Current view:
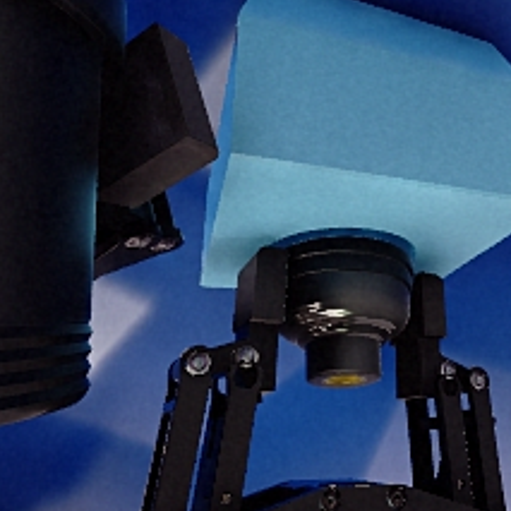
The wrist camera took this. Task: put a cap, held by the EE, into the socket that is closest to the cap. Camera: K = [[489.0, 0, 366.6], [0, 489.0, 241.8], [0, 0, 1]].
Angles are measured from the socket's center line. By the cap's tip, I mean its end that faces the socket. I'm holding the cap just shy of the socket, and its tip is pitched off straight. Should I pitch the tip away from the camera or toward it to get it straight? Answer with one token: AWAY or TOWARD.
TOWARD

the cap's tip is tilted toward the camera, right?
no

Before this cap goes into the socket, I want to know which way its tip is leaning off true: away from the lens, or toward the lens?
Away from the lens

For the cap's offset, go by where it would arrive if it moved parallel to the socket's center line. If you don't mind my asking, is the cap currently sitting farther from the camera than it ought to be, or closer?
farther
